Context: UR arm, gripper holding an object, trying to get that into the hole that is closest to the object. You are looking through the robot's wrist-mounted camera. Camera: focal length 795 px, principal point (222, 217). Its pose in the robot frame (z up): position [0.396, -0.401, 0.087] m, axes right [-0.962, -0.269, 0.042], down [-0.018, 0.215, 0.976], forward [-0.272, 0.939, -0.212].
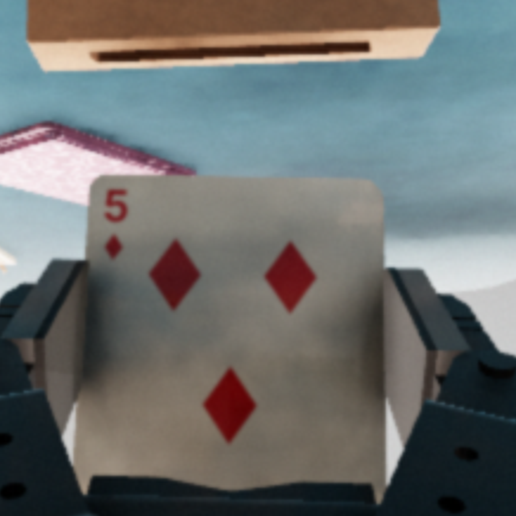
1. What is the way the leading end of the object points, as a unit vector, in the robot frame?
[-0.06, -0.03, -1.00]
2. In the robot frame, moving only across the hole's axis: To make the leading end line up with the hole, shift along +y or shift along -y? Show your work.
Move right ≈ 0.1 mm, along [-0.95, -0.30, 0.00]
Move farther from the camera ≈ 2.1 mm, along [-0.30, 0.95, 0.00]
y: 0.1 × -0.3 + 2.1 × 0.95 = 2.0 mm
Final answer: +y
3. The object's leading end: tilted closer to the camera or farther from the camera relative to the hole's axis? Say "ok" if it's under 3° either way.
ok
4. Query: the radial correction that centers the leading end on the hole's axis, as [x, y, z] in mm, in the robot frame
[-0.7, 2.0, 0.0]
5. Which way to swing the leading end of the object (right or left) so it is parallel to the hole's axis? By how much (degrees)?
left, 4°
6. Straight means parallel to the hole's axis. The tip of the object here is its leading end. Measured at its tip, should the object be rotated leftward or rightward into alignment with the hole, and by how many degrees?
Leftward, 4°
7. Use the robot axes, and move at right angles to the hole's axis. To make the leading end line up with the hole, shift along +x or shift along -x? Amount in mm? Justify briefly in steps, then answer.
Move right ≈ 0.1 mm, along [-0.95, -0.30, 0.00]
Move farther from the camera ≈ 2.1 mm, along [-0.30, 0.95, 0.00]
x: 0.1 × -0.95 + 2.1 × -0.3 = -0.7 mm
Final answer: -x, 0.7 mm
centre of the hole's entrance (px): (231, 52)
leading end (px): (237, 178)
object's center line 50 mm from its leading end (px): (231, 439)
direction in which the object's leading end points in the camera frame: [0.03, -0.98, 0.20]
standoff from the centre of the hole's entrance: 27.7 mm
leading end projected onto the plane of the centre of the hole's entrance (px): (231, 48)
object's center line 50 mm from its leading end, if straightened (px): (250, 439)
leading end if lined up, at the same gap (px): (238, 180)
